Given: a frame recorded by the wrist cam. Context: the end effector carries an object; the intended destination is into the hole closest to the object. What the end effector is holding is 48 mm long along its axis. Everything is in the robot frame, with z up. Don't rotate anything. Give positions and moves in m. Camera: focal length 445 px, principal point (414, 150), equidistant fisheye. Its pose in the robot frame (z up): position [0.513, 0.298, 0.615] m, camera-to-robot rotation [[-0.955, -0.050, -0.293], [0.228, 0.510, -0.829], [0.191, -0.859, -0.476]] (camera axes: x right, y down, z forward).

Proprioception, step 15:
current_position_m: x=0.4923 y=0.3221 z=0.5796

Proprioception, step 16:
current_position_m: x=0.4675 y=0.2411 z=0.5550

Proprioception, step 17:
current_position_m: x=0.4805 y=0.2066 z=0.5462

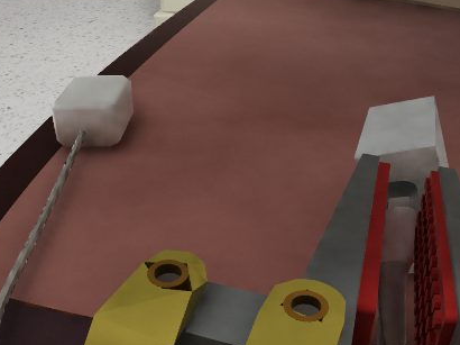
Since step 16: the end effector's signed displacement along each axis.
x=0.0130 y=-0.0345 z=-0.0088

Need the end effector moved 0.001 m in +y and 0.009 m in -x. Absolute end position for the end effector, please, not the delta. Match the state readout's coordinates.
x=0.4715 y=0.2076 z=0.5462
